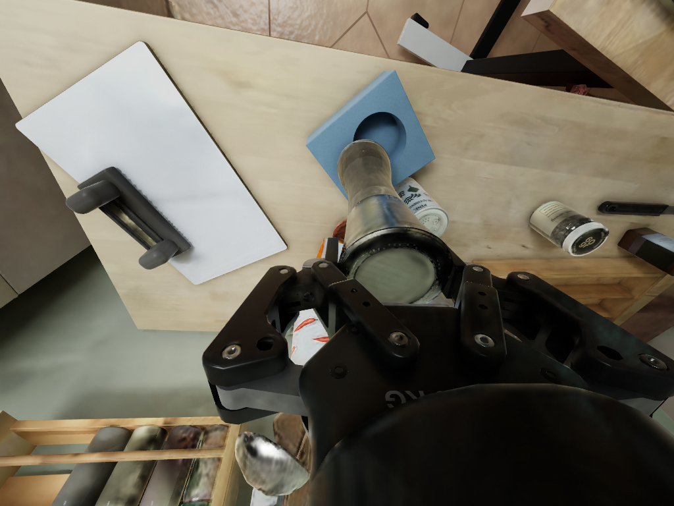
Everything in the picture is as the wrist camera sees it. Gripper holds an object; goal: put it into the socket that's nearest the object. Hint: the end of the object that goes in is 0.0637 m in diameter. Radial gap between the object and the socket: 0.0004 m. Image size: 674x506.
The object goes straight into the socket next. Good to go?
Not yet. Tilt the object's rear end 4 deg to the right, pivoting on its leading end. Move the object 20 mm to the right and 24 mm toward the top of the picture. Then push it straight in.

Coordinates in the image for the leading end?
[363, 168]

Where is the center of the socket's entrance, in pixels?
[379, 143]

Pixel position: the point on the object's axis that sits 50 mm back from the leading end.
[367, 183]

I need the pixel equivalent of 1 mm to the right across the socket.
0.8

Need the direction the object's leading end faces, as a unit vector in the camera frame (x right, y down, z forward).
[0.01, -0.60, 0.80]

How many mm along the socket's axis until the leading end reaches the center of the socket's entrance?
Unclear at this size: probably 0 to 27 mm. A closer look would help.

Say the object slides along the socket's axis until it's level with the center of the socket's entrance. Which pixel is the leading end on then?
[361, 164]

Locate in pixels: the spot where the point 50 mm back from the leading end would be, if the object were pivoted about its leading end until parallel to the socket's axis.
[370, 182]
